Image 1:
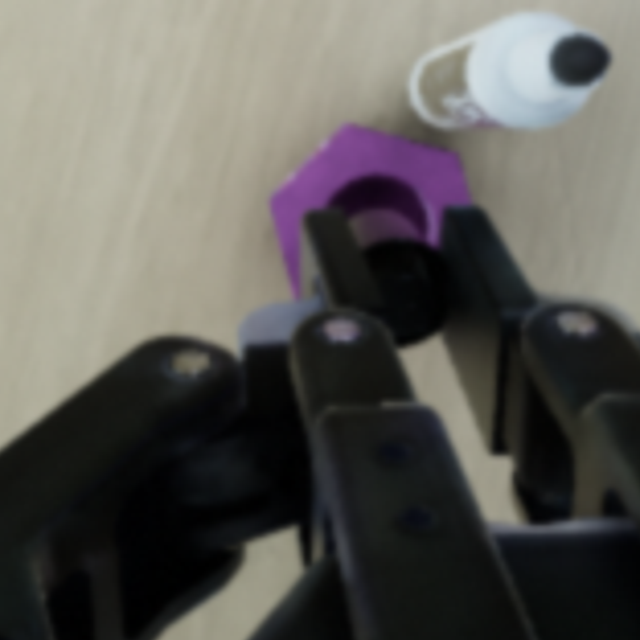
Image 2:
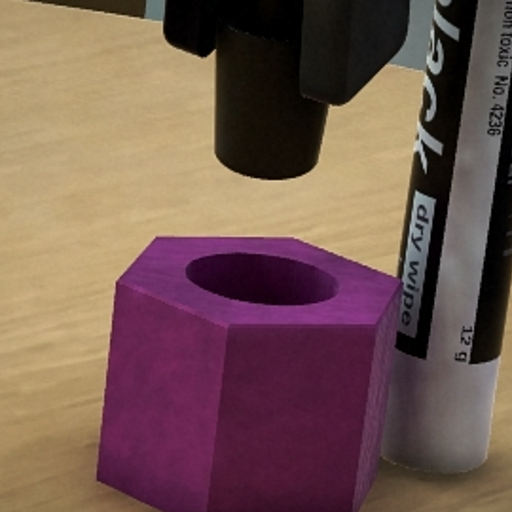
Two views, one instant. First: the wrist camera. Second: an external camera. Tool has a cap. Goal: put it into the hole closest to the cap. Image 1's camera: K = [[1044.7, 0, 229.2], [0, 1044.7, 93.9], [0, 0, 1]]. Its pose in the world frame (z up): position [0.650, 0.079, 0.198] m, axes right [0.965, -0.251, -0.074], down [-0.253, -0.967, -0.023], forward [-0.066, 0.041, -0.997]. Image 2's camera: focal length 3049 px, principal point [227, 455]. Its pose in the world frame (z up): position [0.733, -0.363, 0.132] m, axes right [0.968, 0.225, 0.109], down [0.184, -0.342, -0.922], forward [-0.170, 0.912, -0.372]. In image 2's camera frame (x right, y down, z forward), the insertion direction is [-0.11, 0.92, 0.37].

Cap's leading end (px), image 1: [377, 249]
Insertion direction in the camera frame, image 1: [0.07, 0.02, 1.00]
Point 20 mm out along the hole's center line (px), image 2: [278, 147]
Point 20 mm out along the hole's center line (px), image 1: [385, 244]
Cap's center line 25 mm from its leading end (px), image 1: [400, 300]
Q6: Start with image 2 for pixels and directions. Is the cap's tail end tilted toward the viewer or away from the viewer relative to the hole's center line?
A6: Toward
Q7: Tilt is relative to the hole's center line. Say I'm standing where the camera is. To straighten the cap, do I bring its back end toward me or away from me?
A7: Away
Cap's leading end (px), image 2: [266, 155]
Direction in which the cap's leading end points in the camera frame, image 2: [-0.09, 0.83, 0.56]
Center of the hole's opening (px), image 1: [377, 232]
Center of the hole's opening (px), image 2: [262, 278]
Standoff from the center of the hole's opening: 18.7 mm
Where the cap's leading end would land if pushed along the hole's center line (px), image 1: [370, 237]
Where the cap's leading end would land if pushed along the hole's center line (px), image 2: [251, 278]
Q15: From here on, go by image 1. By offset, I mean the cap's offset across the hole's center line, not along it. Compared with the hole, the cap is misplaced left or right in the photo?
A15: Left
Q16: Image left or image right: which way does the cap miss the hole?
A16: Image left
